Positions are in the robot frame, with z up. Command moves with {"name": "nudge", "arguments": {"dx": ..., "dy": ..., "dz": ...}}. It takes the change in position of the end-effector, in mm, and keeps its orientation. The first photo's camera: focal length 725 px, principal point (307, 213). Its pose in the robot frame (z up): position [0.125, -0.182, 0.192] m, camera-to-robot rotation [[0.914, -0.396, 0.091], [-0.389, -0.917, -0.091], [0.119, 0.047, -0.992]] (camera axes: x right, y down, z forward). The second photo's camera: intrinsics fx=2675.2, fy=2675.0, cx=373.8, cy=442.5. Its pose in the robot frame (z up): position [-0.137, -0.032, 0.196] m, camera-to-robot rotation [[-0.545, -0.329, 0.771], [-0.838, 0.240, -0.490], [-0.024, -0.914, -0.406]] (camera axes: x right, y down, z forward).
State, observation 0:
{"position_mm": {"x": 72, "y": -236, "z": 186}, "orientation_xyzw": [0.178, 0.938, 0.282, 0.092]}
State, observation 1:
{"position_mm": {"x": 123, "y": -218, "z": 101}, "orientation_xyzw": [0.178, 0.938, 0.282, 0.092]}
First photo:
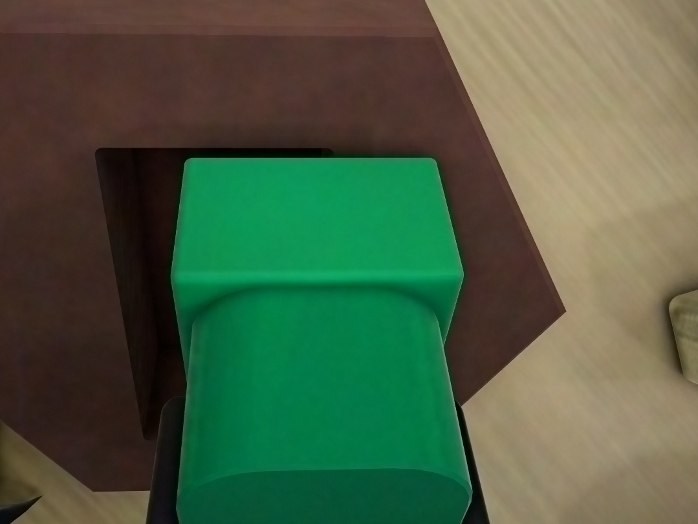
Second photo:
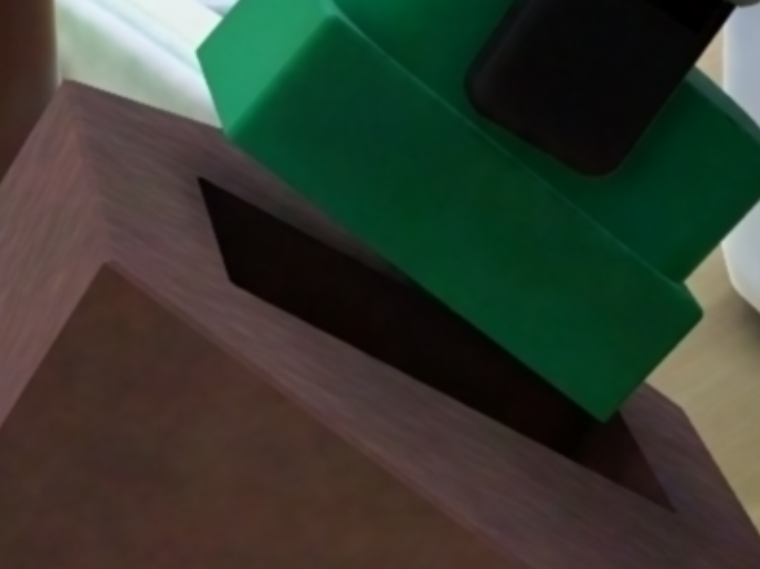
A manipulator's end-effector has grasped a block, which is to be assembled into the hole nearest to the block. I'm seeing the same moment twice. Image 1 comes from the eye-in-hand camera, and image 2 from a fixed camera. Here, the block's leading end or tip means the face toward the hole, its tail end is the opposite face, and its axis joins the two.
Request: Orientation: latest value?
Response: [0.178, 0.938, 0.282, 0.092]
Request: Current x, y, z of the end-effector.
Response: {"x": 123, "y": -218, "z": 101}
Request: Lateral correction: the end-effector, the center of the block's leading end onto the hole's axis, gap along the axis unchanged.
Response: {"name": "nudge", "arguments": {"dx": -14, "dy": 0, "dz": -5}}
